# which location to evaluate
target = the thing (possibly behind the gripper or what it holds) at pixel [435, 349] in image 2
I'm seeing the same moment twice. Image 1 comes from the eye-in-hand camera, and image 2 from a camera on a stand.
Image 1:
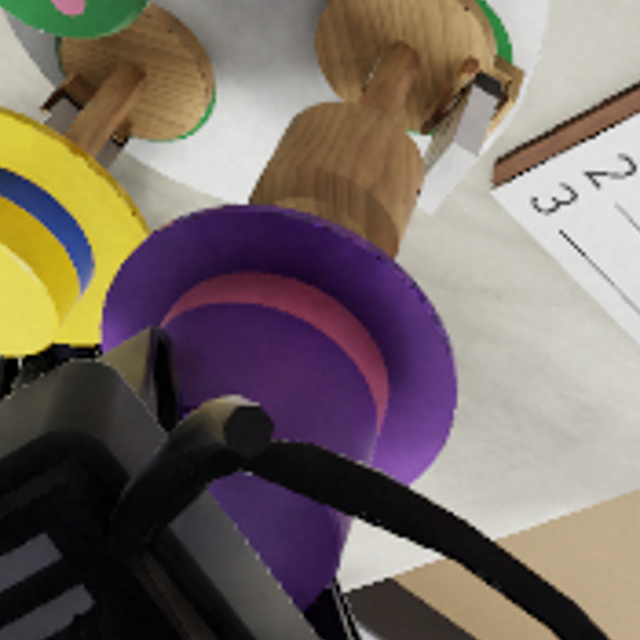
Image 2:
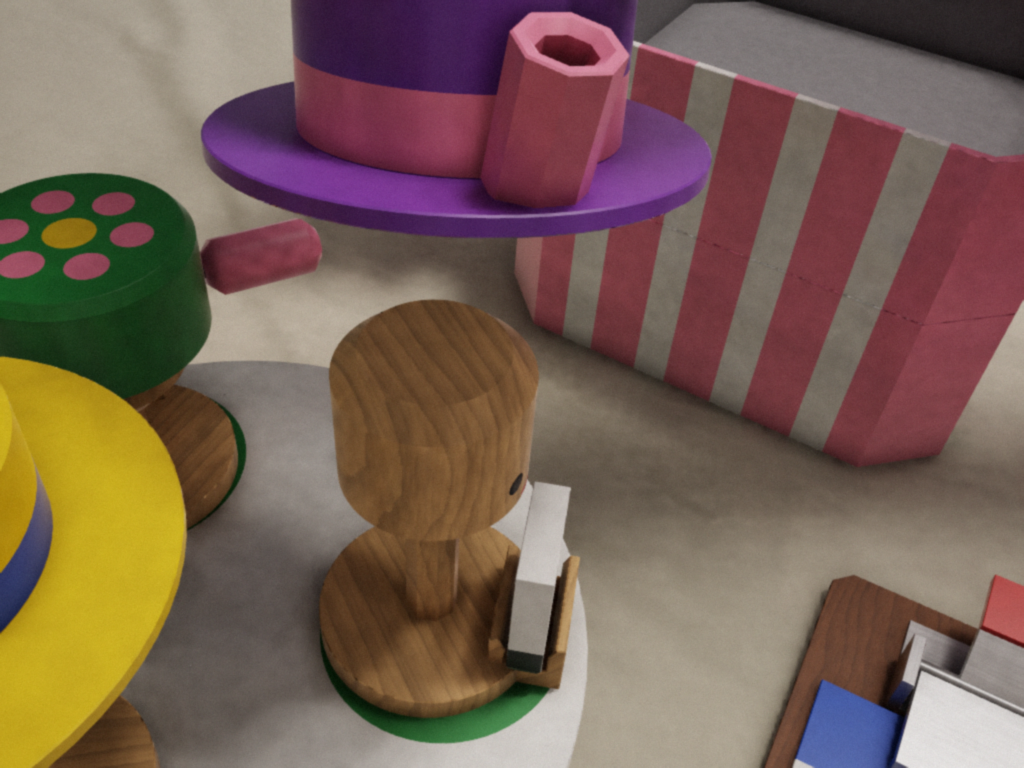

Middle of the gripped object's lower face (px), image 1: (274, 365)
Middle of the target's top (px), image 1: (314, 243)
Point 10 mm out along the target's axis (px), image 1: (301, 272)
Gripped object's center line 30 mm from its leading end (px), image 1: (230, 461)
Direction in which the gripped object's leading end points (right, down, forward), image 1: [0.27, -0.46, 0.85]
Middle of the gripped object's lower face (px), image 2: (460, 147)
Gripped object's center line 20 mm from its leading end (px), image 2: (464, 10)
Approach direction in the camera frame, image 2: [-0.06, 0.72, 0.69]
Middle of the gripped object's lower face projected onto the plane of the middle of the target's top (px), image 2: (454, 337)
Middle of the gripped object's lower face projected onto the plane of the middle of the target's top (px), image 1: (331, 239)

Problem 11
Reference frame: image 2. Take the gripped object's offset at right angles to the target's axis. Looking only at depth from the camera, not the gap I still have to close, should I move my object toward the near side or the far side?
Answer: Toward the near side.

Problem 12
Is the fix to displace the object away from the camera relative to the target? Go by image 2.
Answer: No

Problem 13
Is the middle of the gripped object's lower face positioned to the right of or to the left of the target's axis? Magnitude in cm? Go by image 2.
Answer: Right, 0.34 cm

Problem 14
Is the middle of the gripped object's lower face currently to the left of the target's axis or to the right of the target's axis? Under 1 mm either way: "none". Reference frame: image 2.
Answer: Right

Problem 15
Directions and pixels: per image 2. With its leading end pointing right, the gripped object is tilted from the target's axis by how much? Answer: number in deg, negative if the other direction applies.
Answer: 0

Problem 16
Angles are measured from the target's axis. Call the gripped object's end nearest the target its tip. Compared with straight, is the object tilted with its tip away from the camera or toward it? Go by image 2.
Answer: It's tilted with its tip toward the camera.

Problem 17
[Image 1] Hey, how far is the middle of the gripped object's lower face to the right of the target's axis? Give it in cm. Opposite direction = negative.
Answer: +0.32
